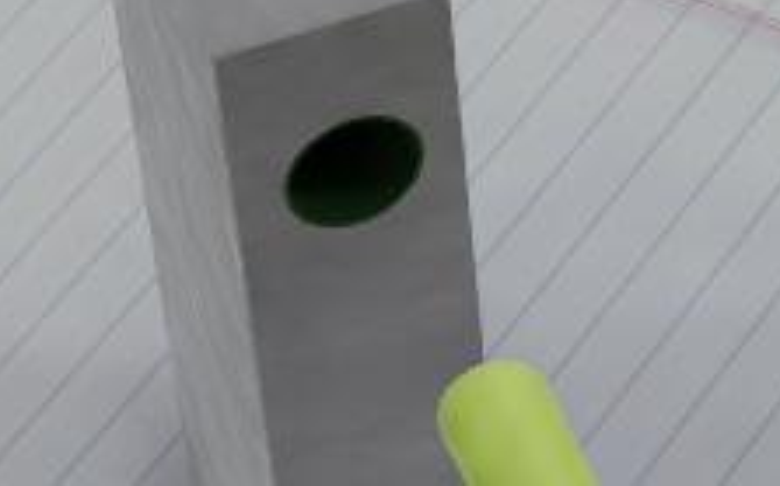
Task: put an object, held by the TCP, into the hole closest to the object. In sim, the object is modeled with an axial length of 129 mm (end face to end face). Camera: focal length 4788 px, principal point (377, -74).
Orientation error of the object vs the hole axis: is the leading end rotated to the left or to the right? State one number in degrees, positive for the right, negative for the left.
0

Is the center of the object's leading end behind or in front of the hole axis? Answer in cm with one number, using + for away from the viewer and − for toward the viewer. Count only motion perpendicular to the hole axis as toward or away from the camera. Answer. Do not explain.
-0.38
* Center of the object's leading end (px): (485, 392)
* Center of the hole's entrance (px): (354, 171)
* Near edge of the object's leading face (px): (469, 359)
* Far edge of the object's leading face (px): (501, 424)
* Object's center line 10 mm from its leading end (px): (522, 466)
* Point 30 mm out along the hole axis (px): (457, 379)
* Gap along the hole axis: 3.62 cm
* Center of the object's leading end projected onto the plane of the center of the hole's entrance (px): (359, 140)
